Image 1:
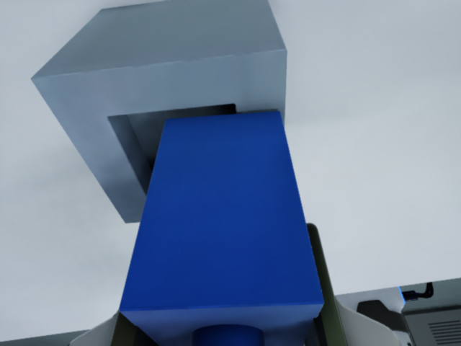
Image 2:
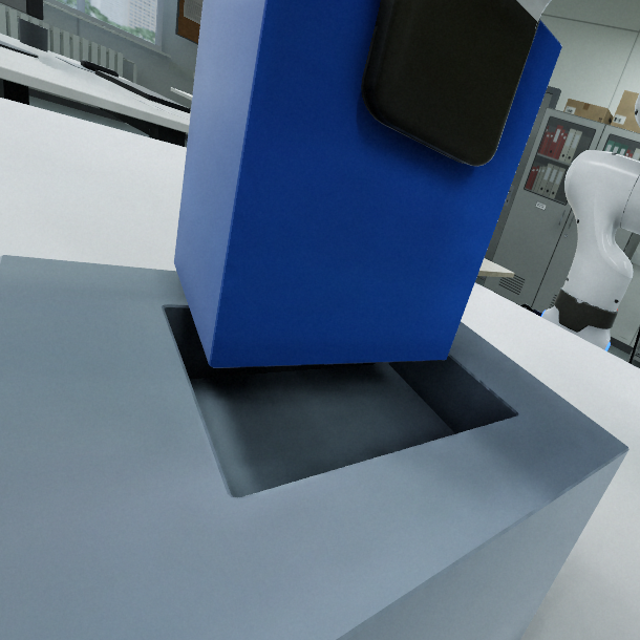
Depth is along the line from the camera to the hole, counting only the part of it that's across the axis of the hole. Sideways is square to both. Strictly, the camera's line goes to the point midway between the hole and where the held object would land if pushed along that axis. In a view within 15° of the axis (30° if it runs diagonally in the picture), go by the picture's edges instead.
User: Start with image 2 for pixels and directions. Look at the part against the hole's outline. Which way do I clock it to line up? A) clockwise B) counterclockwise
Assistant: B
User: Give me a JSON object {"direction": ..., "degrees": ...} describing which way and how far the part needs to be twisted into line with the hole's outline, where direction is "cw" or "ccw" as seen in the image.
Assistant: {"direction": "ccw", "degrees": 2}
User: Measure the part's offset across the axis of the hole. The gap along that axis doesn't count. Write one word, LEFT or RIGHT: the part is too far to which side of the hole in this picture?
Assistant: LEFT
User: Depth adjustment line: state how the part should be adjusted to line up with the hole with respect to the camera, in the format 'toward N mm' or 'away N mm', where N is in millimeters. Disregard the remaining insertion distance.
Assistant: toward 17.0 mm
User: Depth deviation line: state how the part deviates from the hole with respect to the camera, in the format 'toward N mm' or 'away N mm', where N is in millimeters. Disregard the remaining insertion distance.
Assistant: away 17.0 mm
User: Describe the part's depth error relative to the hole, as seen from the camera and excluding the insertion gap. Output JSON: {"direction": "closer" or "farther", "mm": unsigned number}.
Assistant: {"direction": "farther", "mm": 17.0}
